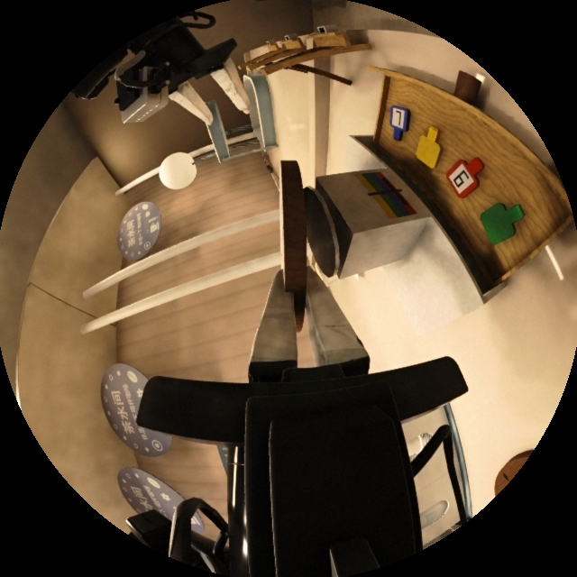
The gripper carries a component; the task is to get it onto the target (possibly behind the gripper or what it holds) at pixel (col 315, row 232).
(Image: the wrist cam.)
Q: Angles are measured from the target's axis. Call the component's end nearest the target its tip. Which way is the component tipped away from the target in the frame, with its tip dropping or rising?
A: dropping
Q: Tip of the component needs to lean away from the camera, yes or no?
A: Yes
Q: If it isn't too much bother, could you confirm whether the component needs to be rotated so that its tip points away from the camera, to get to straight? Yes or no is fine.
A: Yes
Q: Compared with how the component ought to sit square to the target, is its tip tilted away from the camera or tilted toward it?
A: Toward it
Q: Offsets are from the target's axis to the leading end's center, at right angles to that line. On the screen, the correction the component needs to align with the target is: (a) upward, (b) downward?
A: (a) upward
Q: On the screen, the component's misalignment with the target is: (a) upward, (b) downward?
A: (b) downward
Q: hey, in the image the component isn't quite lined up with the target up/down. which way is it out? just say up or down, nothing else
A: down
